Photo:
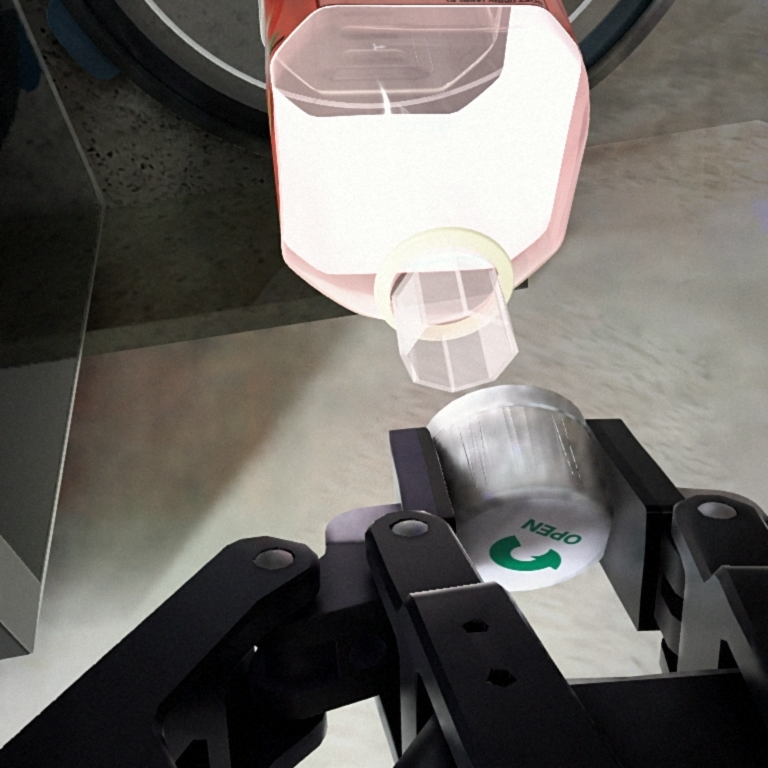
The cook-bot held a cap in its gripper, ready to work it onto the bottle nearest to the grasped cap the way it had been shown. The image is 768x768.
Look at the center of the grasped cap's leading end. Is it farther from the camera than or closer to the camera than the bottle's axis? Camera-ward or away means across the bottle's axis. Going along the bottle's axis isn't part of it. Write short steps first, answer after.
Leading end at (501, 441), bottle at (460, 353)
Gap along the axis ≈ 29.8 mm
Pushed straight on, it lands at (475, 327)
Its miss has a component of 22.2 px closer to the camera
Scale that way ≈ 3.26 px/mm
Offset = 22.2 / 3.26 = 6.8 mm
Answer: Closer
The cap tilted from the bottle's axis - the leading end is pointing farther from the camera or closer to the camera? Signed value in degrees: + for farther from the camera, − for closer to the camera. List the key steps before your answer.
Leading end at (501, 441)
20 mm back along its center line: (519, 531)
If it were straight, that would be at (522, 534)
The difference has a component of 3.6 px closer to the camera
At about 3.06 px/mm, that's 3.6 / 3.06 = 1.2 mm
Its tail end leans asin(1.2 / 20) = 3° that way, so its leading end points farther from the camera
Answer: 3
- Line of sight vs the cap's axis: 50 deg
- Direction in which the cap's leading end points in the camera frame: [-0.07, -0.71, 0.70]
